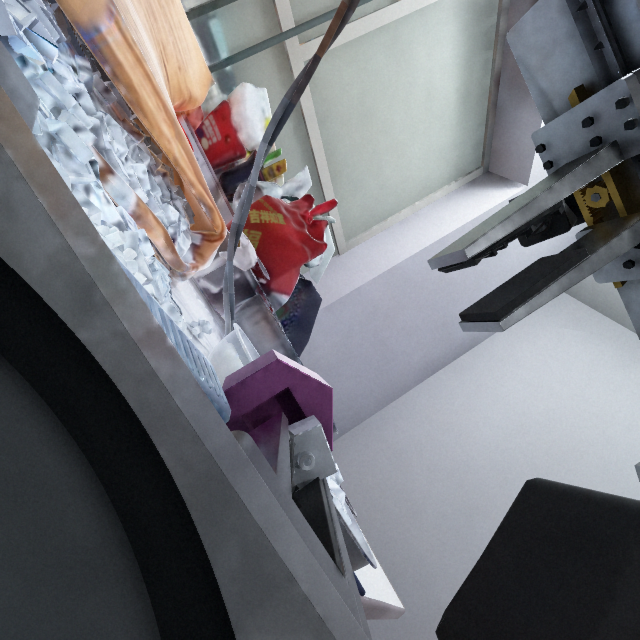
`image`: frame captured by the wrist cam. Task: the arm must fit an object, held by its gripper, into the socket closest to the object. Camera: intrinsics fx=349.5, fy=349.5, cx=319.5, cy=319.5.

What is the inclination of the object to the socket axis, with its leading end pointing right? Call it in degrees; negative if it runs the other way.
-2
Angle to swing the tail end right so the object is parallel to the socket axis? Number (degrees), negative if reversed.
-2
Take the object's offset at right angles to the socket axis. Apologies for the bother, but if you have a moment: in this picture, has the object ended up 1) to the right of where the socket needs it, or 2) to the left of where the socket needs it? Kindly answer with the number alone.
1
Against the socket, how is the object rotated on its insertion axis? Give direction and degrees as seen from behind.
Clockwise 10°
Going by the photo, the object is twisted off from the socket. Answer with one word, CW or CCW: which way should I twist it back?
CCW
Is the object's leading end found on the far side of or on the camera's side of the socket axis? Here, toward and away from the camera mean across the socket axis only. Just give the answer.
Far side
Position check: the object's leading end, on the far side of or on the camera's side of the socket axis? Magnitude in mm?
Far side, 10.0 mm
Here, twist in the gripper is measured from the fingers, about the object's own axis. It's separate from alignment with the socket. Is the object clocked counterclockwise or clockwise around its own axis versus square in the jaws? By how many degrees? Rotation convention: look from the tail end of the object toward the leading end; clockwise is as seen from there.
Clockwise, 12 degrees
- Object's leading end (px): [299, 446]
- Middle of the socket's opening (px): [278, 423]
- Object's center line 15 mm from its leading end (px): [306, 461]
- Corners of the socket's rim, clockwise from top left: [240, 415], [288, 386], [314, 430], [268, 460]
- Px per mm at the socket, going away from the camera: 2.6
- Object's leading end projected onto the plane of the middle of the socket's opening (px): [298, 443]
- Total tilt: 3 degrees
